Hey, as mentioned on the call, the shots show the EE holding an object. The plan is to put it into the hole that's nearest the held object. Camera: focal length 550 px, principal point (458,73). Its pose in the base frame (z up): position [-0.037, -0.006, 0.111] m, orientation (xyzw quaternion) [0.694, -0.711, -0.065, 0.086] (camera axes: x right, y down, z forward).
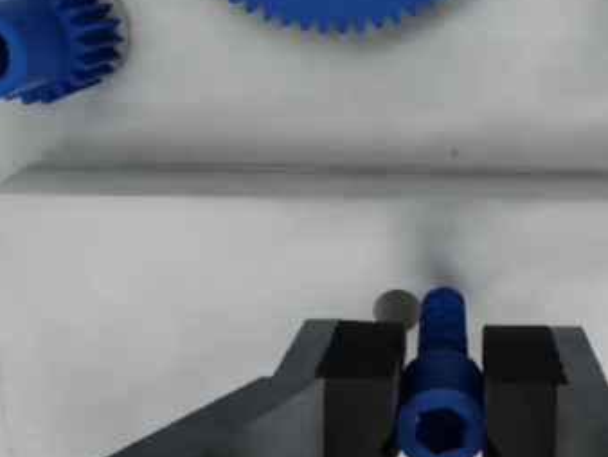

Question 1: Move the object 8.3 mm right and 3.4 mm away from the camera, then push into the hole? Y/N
No. That move goes the wrong way. Swing the object's rear end 3° away from the camera, pivoting on its leading end. Shift the object 8.3 mm left and 3.4 mm away from the camera. Then guide it straight in.
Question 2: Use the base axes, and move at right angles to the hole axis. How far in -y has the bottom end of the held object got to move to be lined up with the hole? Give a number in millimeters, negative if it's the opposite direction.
-8.6
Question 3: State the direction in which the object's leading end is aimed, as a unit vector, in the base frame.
[-0.05, -0.01, -1.00]
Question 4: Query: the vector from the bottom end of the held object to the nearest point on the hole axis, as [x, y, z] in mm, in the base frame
[-2.7, 8.6, 0.0]
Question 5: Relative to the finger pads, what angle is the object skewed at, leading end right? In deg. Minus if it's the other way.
-2
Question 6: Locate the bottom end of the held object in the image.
(442,305)
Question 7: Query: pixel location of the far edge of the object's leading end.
(441,326)
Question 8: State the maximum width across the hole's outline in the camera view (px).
48 px
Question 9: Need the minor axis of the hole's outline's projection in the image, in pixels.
42 px
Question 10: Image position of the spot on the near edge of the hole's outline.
(398,290)
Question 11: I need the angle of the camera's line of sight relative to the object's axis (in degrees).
32°
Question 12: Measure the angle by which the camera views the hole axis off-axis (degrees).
36°
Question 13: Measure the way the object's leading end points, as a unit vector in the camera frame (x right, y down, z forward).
[-0.02, -0.17, 0.99]
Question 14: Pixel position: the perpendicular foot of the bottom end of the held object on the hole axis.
(396,320)
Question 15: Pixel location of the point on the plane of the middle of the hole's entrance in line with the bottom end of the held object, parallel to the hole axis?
(442,297)
